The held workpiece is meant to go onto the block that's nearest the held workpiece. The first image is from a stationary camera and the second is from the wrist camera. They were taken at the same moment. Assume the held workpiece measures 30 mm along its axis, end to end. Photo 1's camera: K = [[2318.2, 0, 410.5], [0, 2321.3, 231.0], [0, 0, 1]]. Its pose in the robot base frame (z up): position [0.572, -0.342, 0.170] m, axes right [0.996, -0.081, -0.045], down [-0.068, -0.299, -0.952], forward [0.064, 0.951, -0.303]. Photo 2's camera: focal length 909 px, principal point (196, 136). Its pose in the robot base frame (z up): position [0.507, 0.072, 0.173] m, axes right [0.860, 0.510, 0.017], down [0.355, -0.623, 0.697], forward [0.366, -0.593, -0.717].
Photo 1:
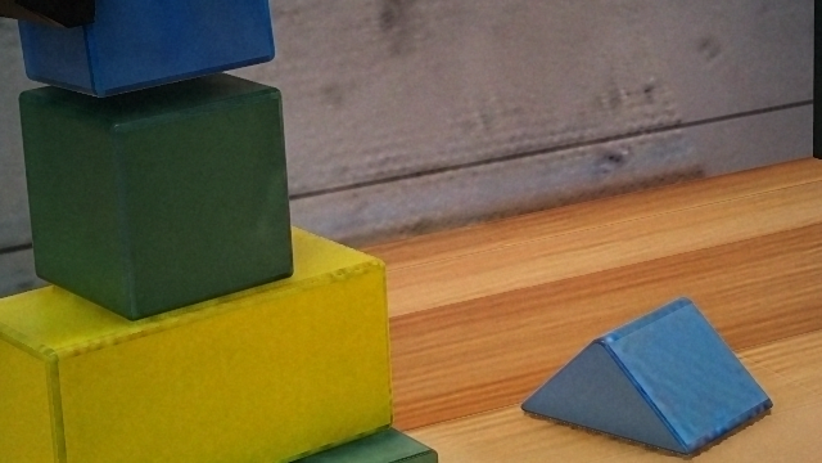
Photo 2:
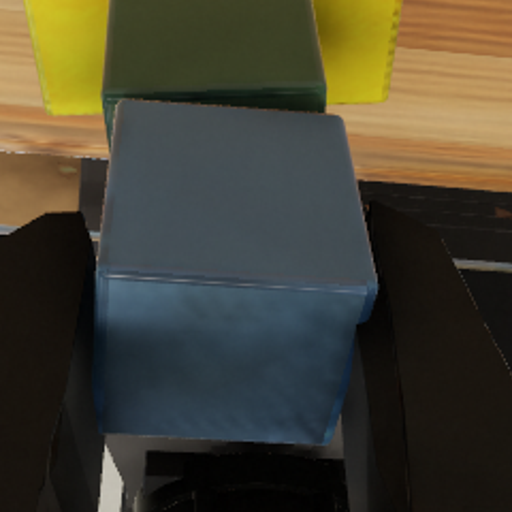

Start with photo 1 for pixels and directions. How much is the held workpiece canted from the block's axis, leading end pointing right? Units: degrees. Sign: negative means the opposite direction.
4
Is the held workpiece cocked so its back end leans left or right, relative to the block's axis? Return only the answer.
left
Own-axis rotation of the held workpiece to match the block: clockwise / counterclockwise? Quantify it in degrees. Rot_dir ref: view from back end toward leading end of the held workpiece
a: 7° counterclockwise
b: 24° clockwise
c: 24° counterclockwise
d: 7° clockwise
a
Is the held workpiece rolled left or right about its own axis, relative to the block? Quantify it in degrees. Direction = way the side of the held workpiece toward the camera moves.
7° left
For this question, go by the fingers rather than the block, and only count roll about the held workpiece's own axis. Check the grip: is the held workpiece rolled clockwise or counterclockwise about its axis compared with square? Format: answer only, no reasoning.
clockwise
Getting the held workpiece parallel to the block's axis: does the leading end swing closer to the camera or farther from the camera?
farther
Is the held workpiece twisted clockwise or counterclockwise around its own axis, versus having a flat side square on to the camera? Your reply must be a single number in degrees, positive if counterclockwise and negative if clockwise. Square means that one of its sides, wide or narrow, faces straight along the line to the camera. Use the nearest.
22
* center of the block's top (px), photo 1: (148, 88)
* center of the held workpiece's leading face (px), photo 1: (150, 71)
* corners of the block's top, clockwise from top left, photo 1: (13, 90), (179, 55), (285, 87), (113, 125)
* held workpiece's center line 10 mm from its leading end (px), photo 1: (139, 5)
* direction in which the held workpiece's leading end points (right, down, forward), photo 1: [0.12, 0.96, 0.23]
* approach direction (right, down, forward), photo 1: [0.05, 0.95, 0.30]
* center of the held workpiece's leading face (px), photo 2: (219, 187)
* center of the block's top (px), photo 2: (216, 171)
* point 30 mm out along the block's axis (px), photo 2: (225, 362)
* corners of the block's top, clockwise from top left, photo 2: (98, 95), (330, 86), (317, 236), (120, 243)
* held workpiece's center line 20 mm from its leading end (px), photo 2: (222, 300)
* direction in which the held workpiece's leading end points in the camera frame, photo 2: [0.01, -0.62, 0.78]
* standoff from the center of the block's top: 2.6 mm
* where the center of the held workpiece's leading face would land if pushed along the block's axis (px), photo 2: (218, 173)
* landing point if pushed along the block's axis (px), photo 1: (151, 88)
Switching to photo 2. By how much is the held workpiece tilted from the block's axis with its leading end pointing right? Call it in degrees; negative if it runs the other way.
1
